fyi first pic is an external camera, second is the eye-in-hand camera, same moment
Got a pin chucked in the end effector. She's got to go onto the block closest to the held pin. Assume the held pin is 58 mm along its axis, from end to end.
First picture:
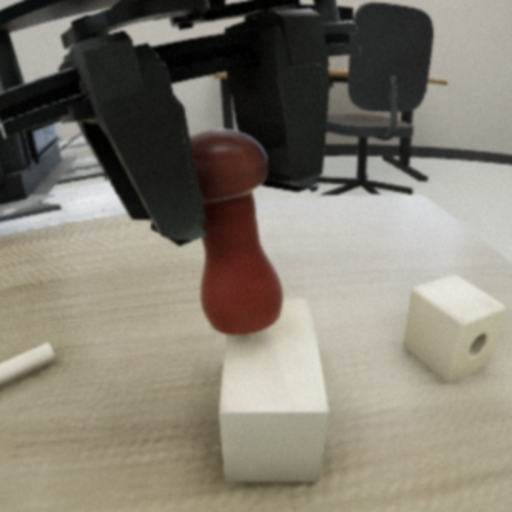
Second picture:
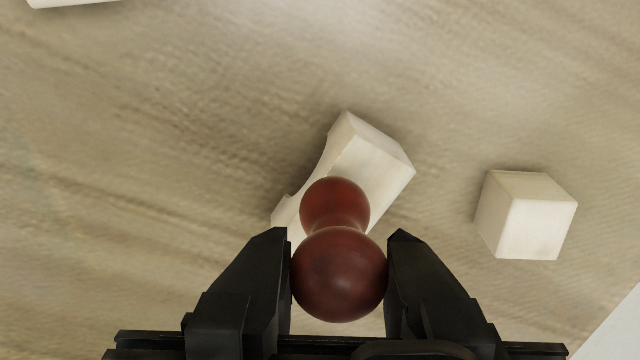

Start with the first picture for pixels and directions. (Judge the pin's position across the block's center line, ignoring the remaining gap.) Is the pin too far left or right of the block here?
left
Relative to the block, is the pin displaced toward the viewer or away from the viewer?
Away from the viewer
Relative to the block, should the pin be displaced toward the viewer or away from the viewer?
Toward the viewer
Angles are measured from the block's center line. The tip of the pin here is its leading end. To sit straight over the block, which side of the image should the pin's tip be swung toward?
Left
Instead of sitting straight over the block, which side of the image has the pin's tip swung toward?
Right
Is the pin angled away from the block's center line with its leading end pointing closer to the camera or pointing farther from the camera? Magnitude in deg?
2 deg closer
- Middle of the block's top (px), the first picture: (271, 345)
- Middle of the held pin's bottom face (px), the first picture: (245, 316)
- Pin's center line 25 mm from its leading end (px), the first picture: (231, 242)
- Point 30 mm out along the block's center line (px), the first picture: (270, 257)
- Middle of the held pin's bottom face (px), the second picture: (334, 203)
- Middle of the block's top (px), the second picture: (341, 213)
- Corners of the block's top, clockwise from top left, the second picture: (354, 133), (417, 172), (329, 282), (269, 253)
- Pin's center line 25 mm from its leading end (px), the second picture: (336, 236)
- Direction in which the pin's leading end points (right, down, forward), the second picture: [0.00, -0.37, 0.93]
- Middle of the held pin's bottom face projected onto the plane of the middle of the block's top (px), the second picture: (332, 194)
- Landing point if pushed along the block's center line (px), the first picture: (246, 335)
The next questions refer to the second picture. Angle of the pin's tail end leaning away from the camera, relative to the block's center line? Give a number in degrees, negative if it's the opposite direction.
-6
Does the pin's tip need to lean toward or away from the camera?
It needs to lean toward the camera.
